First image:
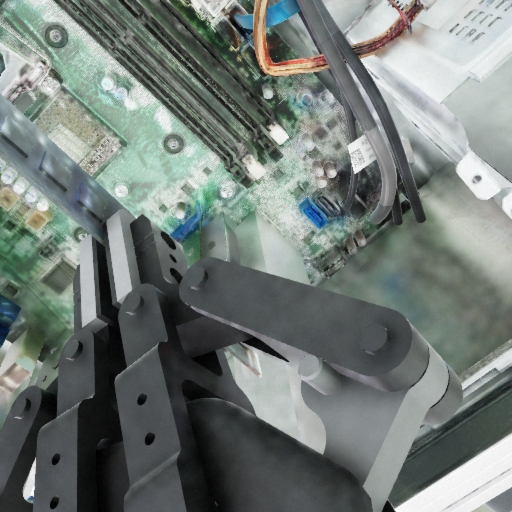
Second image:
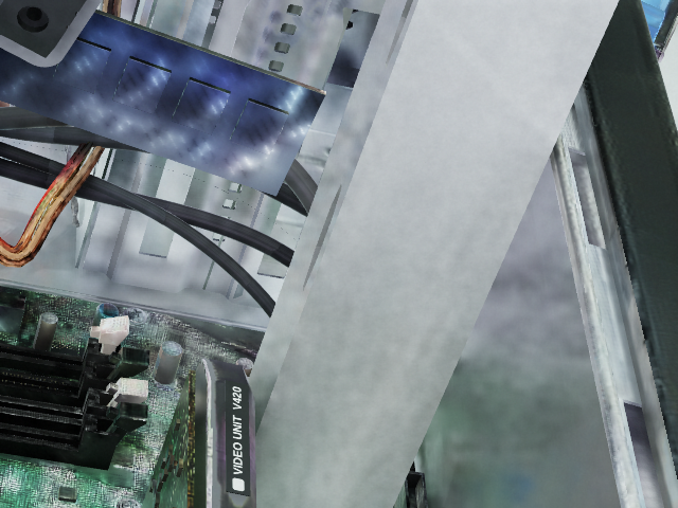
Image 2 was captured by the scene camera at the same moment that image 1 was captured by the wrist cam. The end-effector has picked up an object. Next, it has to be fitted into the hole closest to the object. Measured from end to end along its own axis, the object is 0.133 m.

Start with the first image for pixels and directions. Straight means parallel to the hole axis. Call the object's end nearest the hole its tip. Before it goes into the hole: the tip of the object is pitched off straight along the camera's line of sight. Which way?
Away from the lens

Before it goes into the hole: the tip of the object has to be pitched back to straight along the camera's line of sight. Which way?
Toward the lens

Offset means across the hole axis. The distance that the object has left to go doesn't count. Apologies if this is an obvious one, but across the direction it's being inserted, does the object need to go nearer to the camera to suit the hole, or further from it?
further

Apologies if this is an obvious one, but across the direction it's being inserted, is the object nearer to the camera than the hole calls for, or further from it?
nearer

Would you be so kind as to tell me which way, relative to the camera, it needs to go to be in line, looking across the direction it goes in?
Away from the camera
